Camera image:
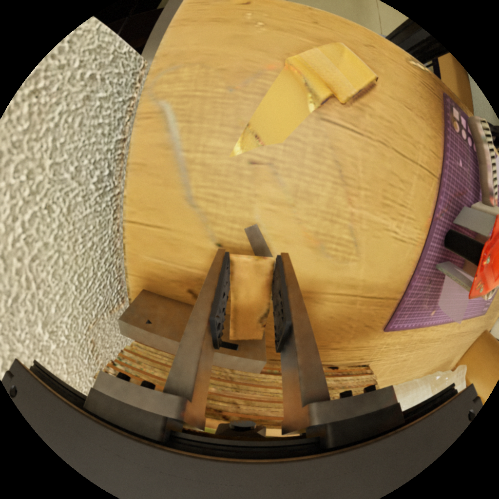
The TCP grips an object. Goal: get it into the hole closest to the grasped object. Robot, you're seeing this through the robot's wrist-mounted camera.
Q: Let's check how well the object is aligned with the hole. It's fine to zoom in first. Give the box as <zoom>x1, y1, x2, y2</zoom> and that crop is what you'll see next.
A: <zoom>180, 210, 350, 380</zoom>
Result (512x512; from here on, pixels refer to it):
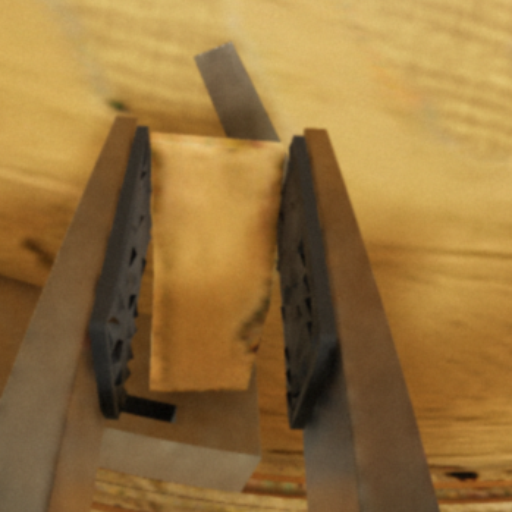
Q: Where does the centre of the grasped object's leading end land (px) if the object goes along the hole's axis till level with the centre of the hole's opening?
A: (186, 416)
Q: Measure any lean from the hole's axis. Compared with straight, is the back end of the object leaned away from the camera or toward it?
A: Toward the camera
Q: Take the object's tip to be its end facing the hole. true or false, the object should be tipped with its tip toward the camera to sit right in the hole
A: true
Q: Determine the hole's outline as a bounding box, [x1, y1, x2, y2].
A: [68, 381, 177, 423]
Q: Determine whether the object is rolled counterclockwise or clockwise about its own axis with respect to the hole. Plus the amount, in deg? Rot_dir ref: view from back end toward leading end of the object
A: counterclockwise, 7 degrees
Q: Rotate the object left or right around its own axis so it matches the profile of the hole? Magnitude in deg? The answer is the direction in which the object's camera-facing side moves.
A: left, 7 degrees
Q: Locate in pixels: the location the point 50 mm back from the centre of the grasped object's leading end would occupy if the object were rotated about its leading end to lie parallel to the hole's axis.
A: (260, 231)
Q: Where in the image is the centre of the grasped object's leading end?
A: (198, 387)
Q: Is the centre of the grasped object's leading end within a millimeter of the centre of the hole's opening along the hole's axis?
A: no
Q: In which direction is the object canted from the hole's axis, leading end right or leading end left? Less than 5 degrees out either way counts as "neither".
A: right
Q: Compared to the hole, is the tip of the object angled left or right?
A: Right.
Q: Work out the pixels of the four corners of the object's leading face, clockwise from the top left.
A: (150, 383), (245, 381), (247, 390), (150, 393)
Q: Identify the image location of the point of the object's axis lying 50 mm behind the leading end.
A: (212, 247)
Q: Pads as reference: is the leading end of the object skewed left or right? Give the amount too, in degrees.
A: left, 1 degree
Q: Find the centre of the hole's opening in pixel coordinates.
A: (123, 402)
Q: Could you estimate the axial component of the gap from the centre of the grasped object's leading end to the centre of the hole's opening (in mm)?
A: 12.4 mm
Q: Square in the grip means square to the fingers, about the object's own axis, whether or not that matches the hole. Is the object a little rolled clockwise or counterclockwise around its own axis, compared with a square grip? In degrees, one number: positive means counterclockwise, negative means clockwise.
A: +7
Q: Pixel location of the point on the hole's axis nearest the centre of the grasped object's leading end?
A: (132, 373)
